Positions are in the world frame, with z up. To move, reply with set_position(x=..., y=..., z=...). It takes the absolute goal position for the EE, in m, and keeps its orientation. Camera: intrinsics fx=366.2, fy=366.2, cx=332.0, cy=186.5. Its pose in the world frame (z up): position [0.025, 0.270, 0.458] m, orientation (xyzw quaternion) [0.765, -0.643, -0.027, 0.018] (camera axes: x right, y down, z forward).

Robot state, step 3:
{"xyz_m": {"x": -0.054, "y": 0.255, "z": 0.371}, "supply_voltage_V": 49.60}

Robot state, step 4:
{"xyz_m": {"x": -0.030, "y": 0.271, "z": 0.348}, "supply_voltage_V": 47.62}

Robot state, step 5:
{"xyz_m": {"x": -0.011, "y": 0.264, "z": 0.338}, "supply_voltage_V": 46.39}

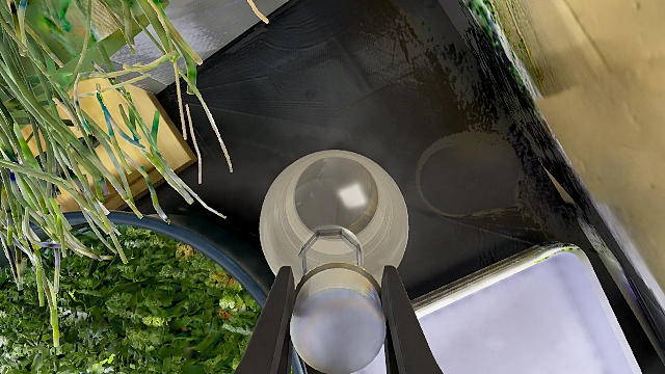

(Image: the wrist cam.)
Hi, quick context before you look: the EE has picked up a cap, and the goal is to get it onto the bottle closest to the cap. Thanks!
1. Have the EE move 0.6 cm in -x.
set_position(x=-0.017, y=0.264, z=0.338)
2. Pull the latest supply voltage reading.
46.39 V
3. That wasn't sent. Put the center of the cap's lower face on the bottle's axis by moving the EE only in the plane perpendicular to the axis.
set_position(x=0.000, y=0.269, z=0.338)
